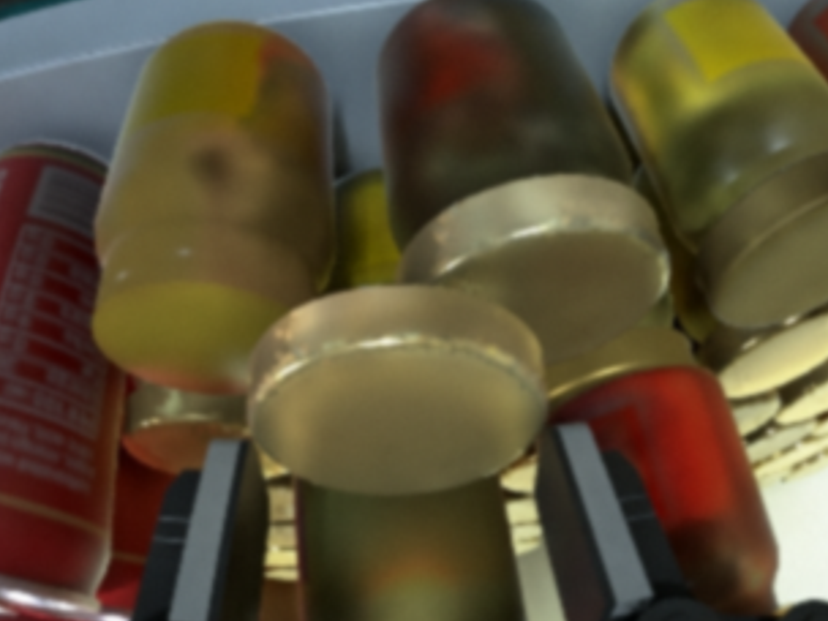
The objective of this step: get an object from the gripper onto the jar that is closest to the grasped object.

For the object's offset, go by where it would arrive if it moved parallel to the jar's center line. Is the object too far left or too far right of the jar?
right
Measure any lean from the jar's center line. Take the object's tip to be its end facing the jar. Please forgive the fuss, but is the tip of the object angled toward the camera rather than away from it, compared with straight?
No
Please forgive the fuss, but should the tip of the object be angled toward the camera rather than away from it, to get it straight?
Yes
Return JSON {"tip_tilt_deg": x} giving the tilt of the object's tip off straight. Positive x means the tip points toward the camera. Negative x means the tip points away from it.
{"tip_tilt_deg": -10}
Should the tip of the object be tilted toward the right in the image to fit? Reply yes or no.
no
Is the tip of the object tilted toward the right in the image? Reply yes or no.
yes
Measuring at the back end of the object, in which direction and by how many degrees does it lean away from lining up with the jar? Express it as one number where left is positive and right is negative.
+4°
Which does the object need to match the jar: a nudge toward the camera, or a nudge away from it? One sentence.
It needs a nudge away from the camera.
